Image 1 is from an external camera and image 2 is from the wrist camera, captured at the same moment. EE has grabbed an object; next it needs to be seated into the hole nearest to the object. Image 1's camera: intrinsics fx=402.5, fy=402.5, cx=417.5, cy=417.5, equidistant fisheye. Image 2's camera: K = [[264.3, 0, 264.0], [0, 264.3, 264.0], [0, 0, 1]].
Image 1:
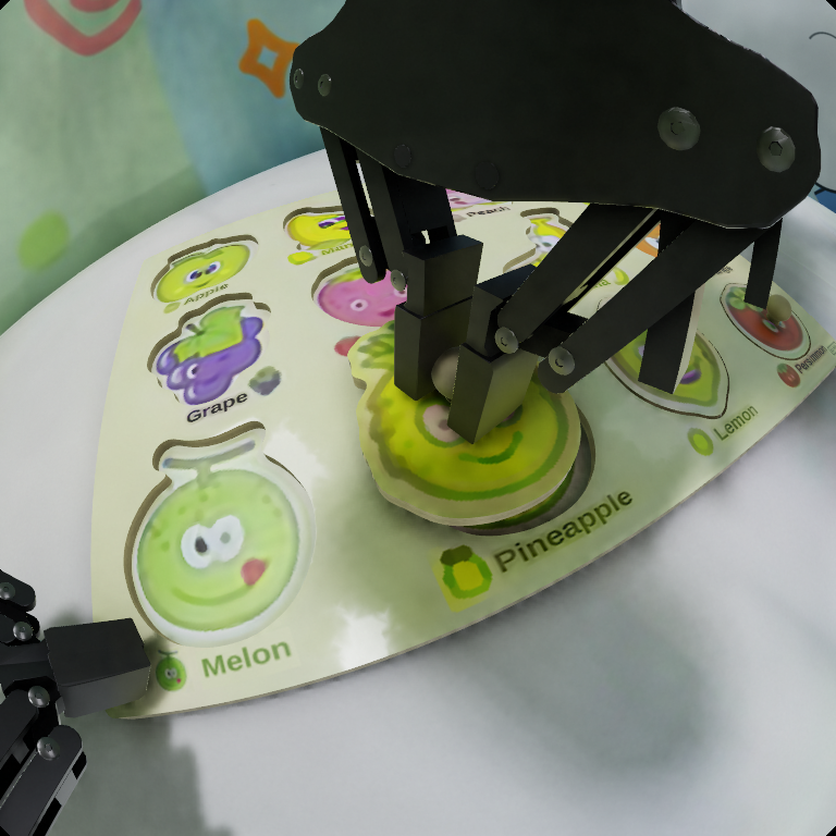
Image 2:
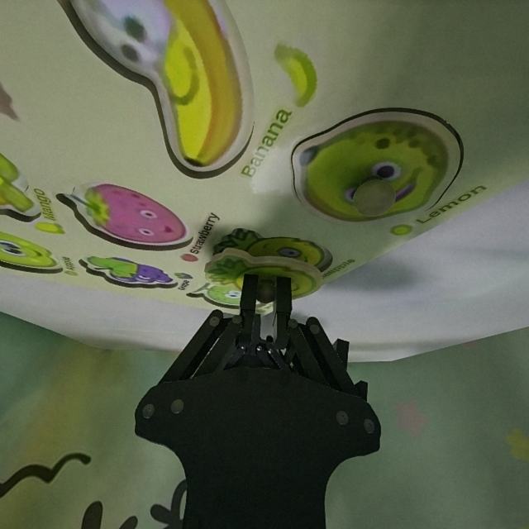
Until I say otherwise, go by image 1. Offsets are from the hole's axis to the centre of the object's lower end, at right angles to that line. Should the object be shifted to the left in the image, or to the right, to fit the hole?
It should be shifted to the right.
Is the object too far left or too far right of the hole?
left
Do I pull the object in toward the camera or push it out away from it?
Push it out away from the camera, 2 mm.
